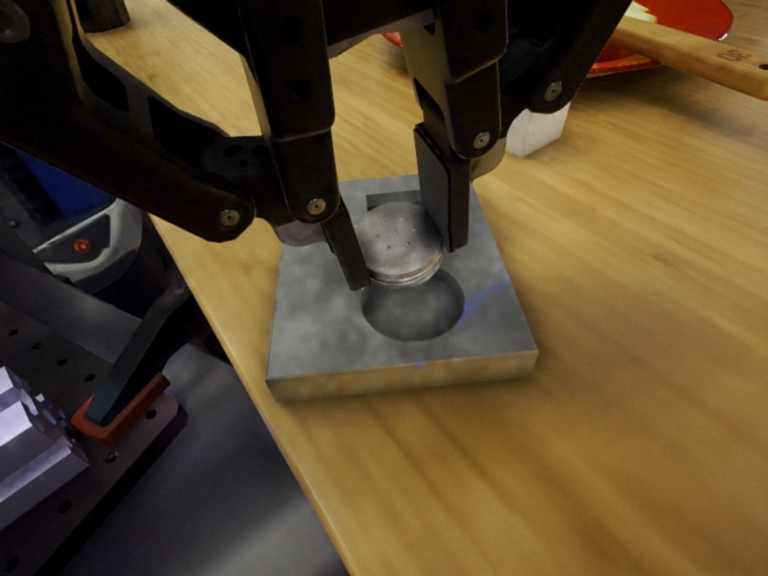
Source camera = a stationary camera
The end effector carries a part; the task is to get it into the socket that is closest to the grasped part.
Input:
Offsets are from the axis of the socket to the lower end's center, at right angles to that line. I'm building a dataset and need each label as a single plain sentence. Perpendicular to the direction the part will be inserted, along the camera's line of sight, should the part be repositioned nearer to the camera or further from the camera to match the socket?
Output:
It should be repositioned nearer to the camera.
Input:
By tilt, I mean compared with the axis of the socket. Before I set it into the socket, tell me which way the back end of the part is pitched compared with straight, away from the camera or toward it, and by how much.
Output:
Toward the camera by 12.6°
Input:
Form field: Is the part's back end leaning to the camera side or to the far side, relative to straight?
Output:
The back end leans 12.6° to the camera side.
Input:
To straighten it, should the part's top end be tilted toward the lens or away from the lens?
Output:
Away from the lens, 12.6 degrees.
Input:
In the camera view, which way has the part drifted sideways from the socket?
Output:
To the left
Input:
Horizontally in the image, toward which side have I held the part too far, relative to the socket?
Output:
The left.
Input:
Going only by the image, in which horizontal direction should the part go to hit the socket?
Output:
Rightward
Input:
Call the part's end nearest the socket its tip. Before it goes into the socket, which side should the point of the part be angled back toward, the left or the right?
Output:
It should be angled back toward the left.
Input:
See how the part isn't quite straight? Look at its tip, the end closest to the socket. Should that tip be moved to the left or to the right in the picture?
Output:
Left
